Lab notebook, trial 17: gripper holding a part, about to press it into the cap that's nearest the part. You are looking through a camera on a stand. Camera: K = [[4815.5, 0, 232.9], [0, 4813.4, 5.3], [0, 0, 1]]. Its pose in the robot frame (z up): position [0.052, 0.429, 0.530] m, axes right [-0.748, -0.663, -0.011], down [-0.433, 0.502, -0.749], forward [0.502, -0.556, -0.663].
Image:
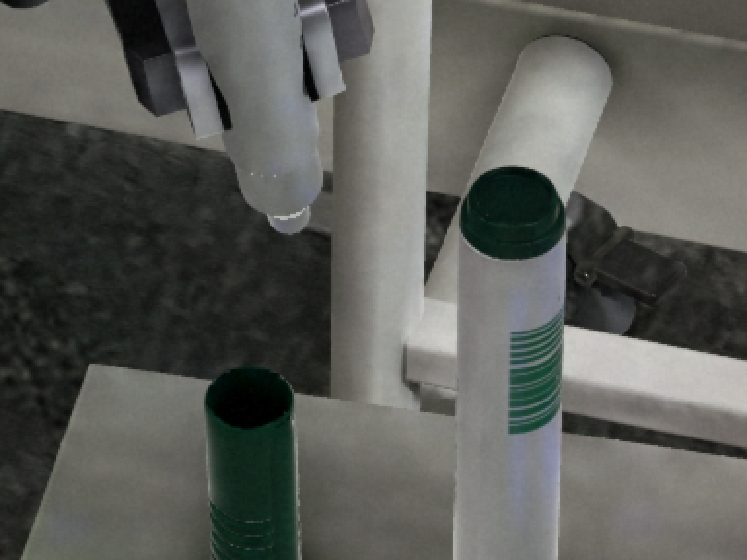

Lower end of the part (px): (292, 229)
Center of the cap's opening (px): (249, 398)
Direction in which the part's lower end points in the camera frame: [0.12, 0.56, 0.82]
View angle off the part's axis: 32°
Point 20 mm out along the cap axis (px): (248, 318)
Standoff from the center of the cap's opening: 35.6 mm
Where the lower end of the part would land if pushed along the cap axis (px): (293, 373)
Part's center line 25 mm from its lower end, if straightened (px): (292, 123)

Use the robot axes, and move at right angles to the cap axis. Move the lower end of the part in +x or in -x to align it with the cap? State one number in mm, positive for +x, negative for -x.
1.9

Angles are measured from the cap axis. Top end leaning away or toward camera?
toward

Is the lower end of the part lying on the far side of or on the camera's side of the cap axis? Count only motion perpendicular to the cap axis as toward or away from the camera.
Far side

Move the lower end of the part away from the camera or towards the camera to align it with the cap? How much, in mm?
6.0 mm towards

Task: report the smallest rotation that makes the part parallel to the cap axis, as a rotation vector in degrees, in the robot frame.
[15, 4, 0]

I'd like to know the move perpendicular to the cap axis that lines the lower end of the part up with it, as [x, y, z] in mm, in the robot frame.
[1.9, 9.7, 0.0]

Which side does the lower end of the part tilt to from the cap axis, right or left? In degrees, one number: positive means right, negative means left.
6

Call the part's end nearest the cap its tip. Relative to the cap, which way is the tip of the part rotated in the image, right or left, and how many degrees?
Right, 6 degrees

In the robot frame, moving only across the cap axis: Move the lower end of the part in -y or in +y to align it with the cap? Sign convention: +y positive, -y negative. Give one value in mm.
9.7
